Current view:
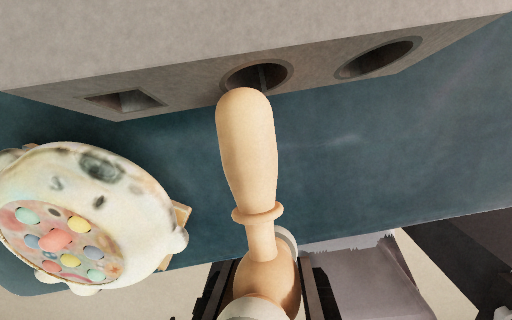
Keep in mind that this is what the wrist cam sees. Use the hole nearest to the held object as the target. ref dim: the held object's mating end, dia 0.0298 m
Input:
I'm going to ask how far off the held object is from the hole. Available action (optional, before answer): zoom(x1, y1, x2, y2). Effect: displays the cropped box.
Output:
zoom(110, 0, 410, 300)
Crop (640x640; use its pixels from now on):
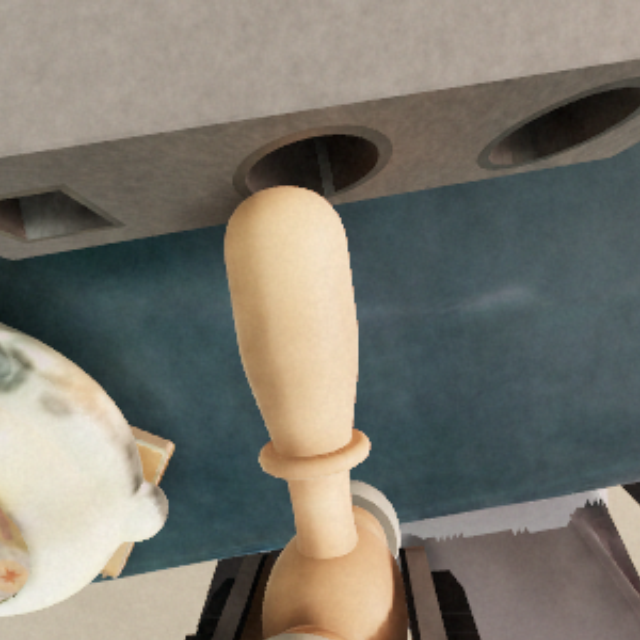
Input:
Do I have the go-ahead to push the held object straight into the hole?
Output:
No. Swing the held object's tail end 3° to the right, pivoting on its leading end. Move the held object 8.8 mm to the right and 5.2 mm nearer to the camera. Then slide it straight in.
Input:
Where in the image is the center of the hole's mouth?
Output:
(312, 173)
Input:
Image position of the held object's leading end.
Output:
(278, 193)
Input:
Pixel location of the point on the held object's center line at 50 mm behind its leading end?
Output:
(306, 394)
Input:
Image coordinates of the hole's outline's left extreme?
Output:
(247, 187)
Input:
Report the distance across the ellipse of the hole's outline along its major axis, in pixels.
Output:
136 px
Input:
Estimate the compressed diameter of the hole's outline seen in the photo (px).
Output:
59 px
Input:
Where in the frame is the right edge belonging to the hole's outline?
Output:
(378, 159)
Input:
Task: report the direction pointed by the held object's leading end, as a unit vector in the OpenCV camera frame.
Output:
[-0.14, -0.99, -0.04]
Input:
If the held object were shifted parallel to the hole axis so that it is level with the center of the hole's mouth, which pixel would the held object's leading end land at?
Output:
(277, 190)
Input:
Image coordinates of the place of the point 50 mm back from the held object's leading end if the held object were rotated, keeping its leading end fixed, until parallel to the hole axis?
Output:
(316, 392)
